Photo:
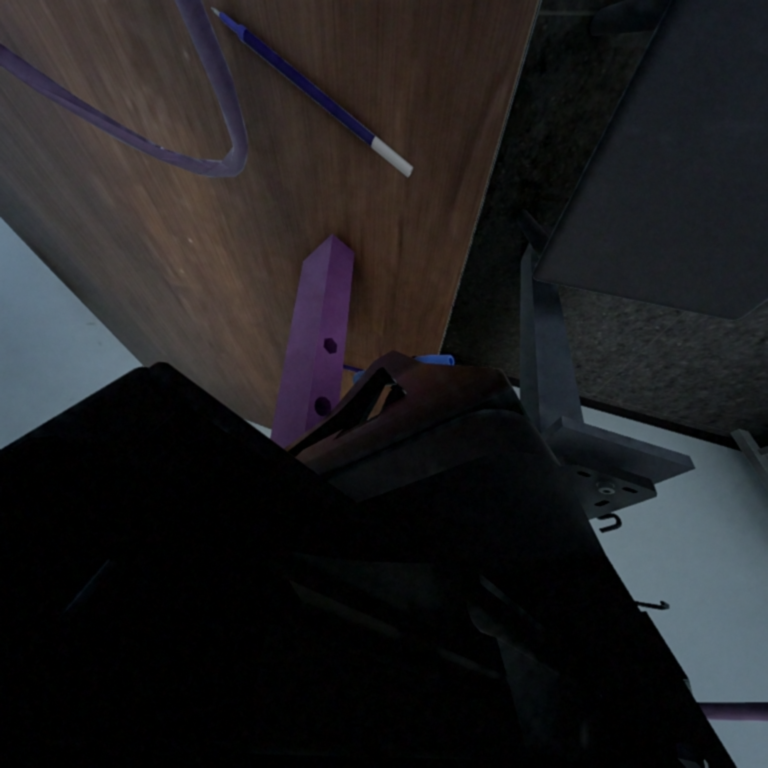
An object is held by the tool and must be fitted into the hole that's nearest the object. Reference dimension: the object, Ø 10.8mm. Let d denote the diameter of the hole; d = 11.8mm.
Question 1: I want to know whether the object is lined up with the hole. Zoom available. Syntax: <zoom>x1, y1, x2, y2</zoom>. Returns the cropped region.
<zoom>280, 350, 380, 450</zoom>
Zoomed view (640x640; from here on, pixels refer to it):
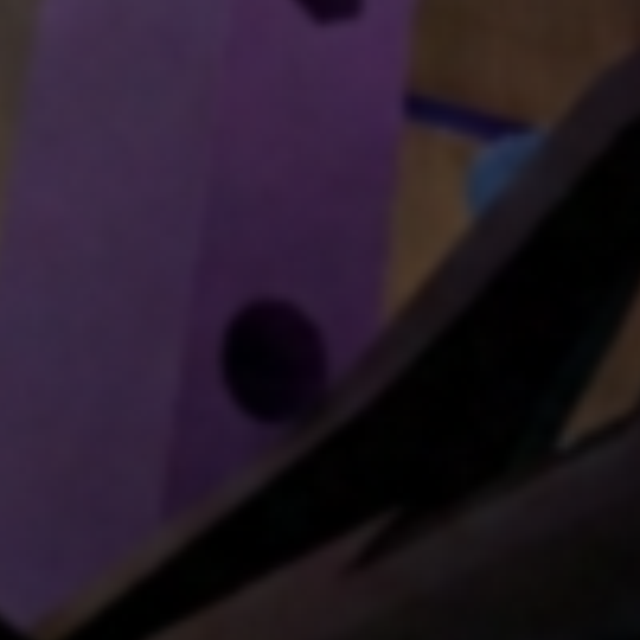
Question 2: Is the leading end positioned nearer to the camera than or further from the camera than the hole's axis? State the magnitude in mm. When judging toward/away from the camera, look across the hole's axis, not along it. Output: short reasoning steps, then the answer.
Leading end at (507,195), hole at (276,361)
Gap along the axis ≈ 30.4 mm
Pushed straight in, it lands at (284,263)
Its miss has a component of 34.2 px further from the camera
Scale that way ≈ 8.97 px/mm
Offset = 34.2 / 8.97 = 3.8 mm
Answer: further, 3.8 mm
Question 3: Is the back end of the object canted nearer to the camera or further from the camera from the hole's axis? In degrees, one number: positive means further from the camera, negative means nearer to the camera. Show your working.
Leading end at (507,195)
10 mm back along its center line: (588,178)
If it were straight, that would be at (596,168)
The difference has a component of 9.3 px nearer to the camera
At about 8.65 px/mm, that's 9.3 / 8.65 = 1.1 mm
Its back end leans asin(1.1 / 10) = 6° that way, so its leading end points further from the camera
Answer: -6
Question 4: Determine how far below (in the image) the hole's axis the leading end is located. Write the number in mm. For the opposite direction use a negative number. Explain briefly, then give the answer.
Leading end at (507,195), hole at (276,361)
Gap along the axis ≈ 30.4 mm
Pushed straight in, it lands at (284,263)
Its miss has a component of 91.9 px toward the top of the picture
Scale that way ≈ 10.85 px/mm
Offset = 91.9 / 10.85 = 8.5 mm
Answer: -8.5
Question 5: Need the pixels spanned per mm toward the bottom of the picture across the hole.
11.0
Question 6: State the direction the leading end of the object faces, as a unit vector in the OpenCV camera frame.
[-0.69, 0.12, 0.71]
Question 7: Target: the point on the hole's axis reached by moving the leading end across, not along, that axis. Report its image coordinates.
(502,306)
